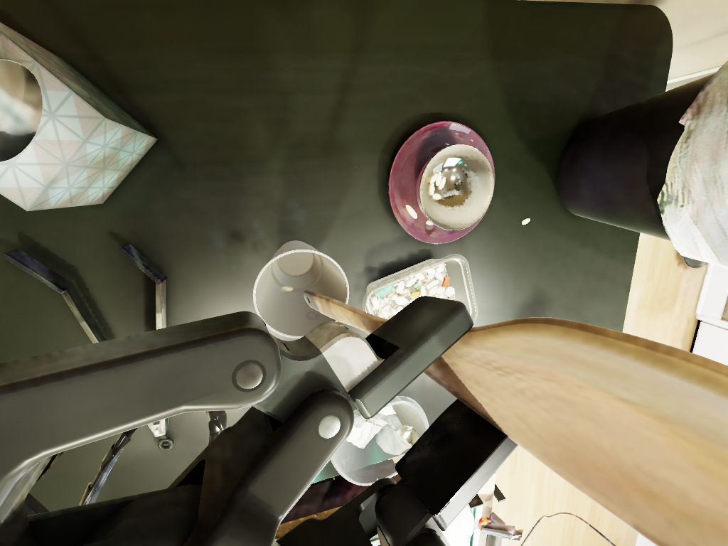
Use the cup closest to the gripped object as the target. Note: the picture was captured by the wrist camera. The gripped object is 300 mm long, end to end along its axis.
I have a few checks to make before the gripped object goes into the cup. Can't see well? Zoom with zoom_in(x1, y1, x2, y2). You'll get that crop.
zoom_in(200, 180, 400, 380)
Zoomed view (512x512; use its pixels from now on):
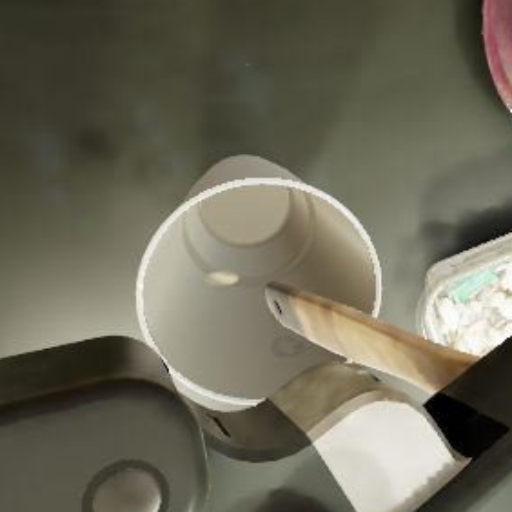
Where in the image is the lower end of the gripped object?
[276, 303]
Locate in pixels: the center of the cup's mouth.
[263, 296]
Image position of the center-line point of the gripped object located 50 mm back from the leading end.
[311, 319]
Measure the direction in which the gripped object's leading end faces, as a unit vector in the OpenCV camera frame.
[-0.39, -0.03, 0.92]
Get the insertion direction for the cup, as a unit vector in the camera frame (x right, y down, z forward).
[-0.26, -0.27, 0.93]
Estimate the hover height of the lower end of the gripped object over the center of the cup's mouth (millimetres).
19.8 mm
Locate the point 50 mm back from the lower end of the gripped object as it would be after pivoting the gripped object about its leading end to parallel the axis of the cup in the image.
[289, 357]
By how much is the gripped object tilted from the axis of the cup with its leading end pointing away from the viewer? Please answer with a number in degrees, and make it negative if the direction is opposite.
12
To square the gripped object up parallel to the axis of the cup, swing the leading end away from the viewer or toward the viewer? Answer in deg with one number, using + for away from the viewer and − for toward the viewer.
-12
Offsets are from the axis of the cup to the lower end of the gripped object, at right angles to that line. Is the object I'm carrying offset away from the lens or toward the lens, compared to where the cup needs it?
It's offset toward the lens.
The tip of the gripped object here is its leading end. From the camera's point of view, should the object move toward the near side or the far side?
Toward the far side.
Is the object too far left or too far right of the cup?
right
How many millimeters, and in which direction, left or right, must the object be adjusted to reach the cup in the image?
4.0 mm, left
